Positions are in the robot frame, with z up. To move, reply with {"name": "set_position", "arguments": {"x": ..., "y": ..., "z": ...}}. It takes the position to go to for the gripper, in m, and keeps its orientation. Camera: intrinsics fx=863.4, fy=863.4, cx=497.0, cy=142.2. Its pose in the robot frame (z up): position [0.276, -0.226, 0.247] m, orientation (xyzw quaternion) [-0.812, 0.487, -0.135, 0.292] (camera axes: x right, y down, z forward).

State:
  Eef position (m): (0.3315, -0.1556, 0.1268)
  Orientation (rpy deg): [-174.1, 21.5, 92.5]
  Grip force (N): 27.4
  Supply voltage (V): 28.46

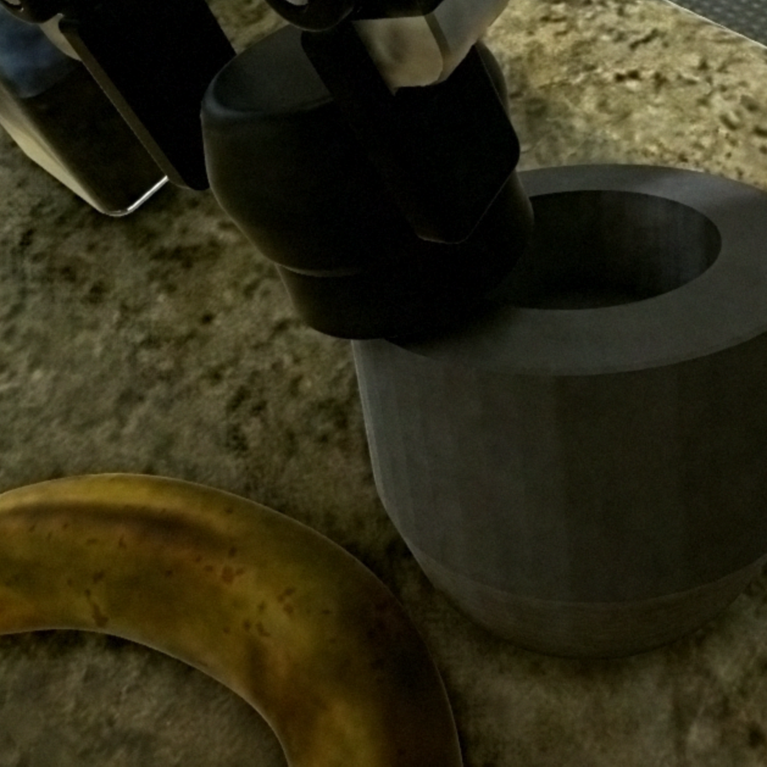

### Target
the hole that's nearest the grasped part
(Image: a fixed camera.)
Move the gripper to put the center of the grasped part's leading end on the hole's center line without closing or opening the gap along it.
{"name": "set_position", "arguments": {"x": 0.3576, "y": -0.1767, "z": 0.1198}}
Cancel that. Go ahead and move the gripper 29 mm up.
{"name": "set_position", "arguments": {"x": 0.3315, "y": -0.1556, "z": 0.1558}}
